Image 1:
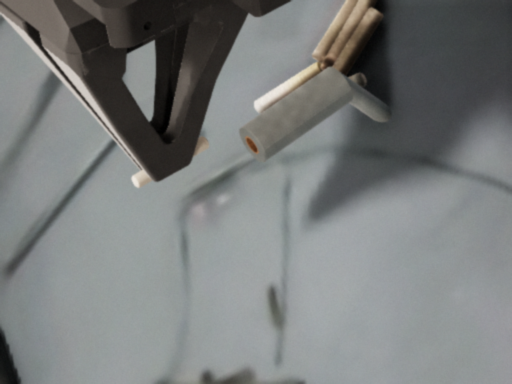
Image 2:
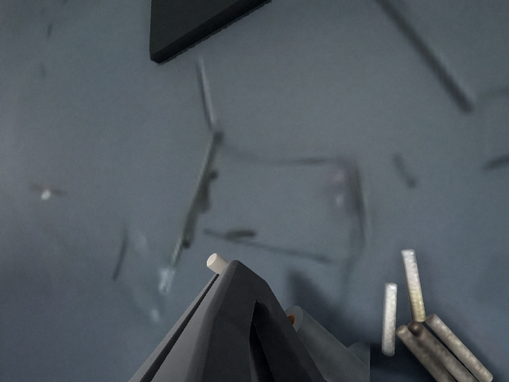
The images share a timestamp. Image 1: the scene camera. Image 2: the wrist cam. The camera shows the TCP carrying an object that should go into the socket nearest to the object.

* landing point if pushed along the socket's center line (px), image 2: (303, 331)
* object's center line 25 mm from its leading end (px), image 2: (218, 264)
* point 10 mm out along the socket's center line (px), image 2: (268, 306)
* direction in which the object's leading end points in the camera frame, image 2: [0.70, 0.63, 0.34]
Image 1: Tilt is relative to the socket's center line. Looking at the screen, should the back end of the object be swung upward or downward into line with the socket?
downward
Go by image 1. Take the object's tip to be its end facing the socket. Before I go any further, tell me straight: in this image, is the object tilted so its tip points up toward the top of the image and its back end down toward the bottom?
No
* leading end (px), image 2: (277, 308)
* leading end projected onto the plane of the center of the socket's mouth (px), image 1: (236, 120)
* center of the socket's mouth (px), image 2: (288, 322)
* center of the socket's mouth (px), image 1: (251, 145)
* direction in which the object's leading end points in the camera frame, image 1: [0.80, -0.47, 0.37]
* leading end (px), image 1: (205, 141)
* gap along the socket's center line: 12.6 mm
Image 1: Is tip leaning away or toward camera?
away
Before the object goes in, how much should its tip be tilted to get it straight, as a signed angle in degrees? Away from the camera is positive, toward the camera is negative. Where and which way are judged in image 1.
-4°
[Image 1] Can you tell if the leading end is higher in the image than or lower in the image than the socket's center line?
higher
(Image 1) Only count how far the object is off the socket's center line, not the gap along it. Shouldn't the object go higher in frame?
No
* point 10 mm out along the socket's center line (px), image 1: (228, 161)
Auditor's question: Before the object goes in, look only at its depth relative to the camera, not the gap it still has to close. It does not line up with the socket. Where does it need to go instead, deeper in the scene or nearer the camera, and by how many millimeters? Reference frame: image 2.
Deeper in the scene, 9.4 mm
